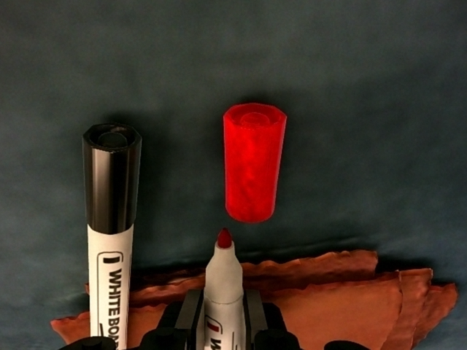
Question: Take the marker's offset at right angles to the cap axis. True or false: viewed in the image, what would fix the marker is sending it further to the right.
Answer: True

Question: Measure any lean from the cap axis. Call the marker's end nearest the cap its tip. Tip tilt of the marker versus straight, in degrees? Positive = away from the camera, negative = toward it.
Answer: +7°

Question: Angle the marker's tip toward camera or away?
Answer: toward

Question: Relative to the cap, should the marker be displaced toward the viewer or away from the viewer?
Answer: Toward the viewer
